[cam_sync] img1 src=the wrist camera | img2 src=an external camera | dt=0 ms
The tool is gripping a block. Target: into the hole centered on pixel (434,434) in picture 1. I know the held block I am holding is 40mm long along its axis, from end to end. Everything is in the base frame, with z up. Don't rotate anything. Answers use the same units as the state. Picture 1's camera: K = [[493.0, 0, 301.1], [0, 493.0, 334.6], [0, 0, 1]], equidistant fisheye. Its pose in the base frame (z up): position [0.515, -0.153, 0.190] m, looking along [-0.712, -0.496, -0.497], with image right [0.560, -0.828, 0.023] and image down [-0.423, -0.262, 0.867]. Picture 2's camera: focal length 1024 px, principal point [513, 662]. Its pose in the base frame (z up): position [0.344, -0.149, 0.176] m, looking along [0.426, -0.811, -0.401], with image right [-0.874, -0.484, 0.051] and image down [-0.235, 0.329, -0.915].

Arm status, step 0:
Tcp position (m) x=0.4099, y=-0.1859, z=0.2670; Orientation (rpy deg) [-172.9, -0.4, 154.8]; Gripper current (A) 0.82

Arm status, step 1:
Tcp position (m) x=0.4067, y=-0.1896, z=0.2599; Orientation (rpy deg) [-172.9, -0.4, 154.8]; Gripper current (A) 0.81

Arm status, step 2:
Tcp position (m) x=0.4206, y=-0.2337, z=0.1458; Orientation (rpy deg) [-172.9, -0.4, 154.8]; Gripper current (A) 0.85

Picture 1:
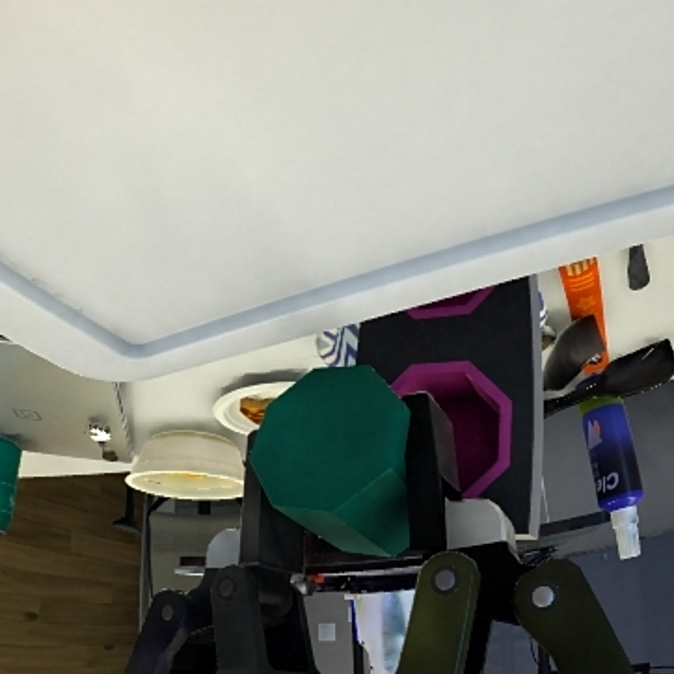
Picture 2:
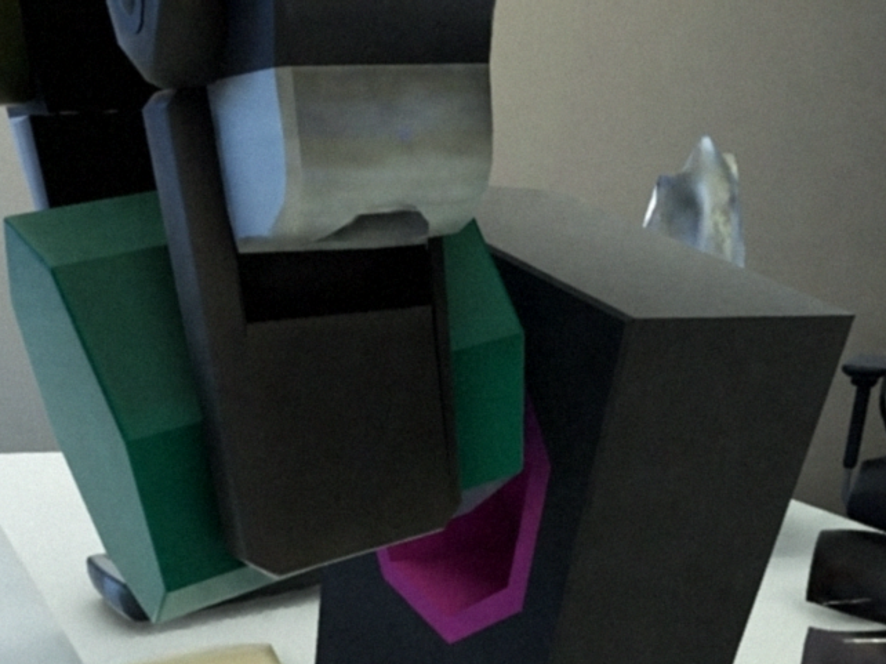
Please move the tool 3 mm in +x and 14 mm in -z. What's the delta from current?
x=0.0030, y=0.0000, z=-0.0140

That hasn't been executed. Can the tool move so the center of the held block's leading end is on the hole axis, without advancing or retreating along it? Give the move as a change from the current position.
x=0.0138, y=-0.0065, z=-0.0180

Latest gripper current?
0.85 A

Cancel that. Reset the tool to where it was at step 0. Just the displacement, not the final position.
x=-0.0107, y=0.0478, z=0.1212
